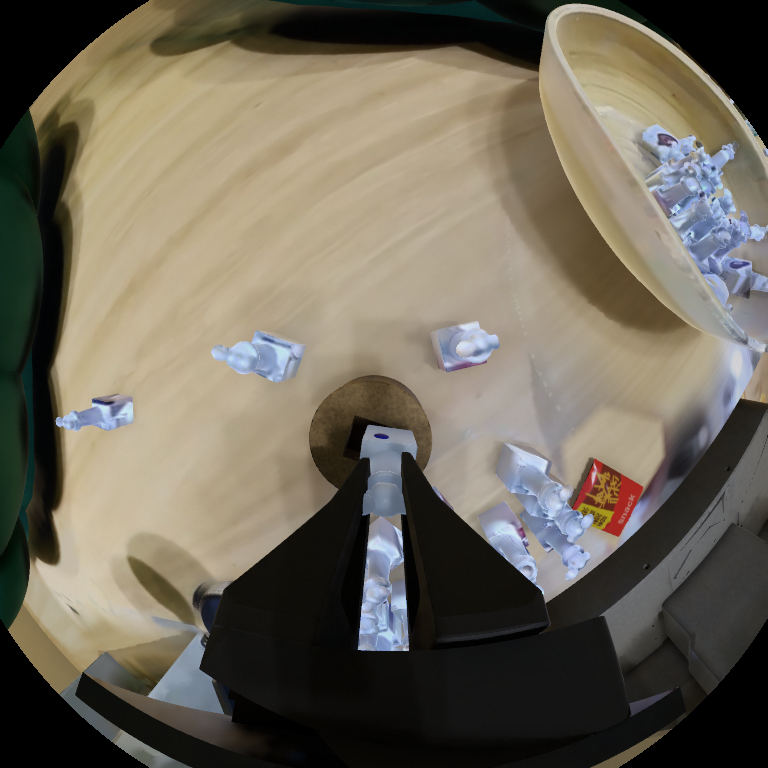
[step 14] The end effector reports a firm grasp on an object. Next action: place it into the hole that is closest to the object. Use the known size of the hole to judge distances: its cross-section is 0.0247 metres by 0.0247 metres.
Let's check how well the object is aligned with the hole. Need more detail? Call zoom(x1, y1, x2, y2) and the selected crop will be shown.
zoom(290, 380, 450, 540)
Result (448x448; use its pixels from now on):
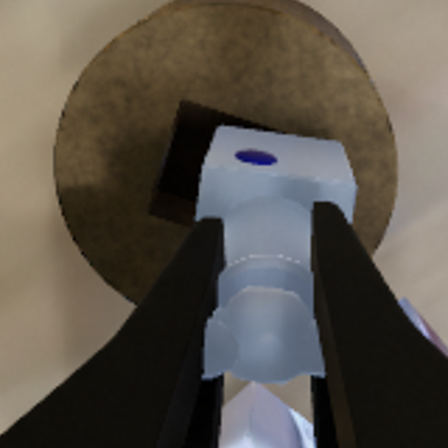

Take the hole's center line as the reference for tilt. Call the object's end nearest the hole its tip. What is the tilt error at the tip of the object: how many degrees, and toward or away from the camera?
3° away from the camera

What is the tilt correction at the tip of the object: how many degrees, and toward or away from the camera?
3° toward the camera

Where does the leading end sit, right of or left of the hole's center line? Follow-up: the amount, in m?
right, 0.0097 m

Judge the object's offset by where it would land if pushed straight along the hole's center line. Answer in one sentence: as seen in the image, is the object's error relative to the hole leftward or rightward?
Its error is rightward.

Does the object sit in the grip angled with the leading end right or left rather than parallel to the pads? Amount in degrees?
0°

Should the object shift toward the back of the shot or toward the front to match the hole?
Toward the front

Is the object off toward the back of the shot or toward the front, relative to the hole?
Toward the back

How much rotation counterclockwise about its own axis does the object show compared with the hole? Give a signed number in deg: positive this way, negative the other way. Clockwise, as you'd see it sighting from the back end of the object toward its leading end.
10

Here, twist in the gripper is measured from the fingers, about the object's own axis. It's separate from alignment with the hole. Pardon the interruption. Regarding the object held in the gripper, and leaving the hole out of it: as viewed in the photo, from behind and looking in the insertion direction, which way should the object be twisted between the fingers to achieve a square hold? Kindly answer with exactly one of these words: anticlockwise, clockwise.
anticlockwise

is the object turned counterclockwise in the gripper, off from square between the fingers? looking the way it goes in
no

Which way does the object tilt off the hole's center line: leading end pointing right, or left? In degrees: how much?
0°

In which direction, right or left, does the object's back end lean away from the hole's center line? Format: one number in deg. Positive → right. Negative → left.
0
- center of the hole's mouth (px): [223, 177]
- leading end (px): [271, 193]
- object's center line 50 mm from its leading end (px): [267, 286]
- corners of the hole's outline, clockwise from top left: [181, 97], [304, 138], [263, 252], [144, 212]
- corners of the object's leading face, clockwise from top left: [217, 124], [343, 141], [323, 259], [201, 242]
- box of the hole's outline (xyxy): [144, 97, 304, 252]
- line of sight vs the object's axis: 15°
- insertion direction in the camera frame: [0.03, -0.10, 0.99]
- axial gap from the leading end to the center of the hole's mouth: 0.0018 m
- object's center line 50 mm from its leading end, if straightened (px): [263, 304]
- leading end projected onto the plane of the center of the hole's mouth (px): [271, 190]
